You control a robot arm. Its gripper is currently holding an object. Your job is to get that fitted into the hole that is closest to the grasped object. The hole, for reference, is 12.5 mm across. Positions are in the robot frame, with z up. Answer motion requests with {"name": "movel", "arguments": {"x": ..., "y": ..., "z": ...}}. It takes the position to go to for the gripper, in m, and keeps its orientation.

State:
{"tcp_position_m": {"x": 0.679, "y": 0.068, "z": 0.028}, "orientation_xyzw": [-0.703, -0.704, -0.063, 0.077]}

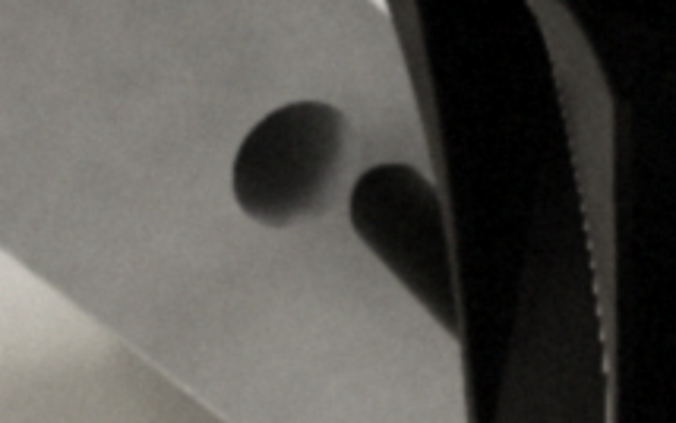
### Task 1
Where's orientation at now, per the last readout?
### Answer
[-0.703, -0.704, -0.063, 0.077]
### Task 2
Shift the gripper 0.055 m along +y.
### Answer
{"name": "movel", "arguments": {"x": 0.679, "y": 0.123, "z": 0.028}}
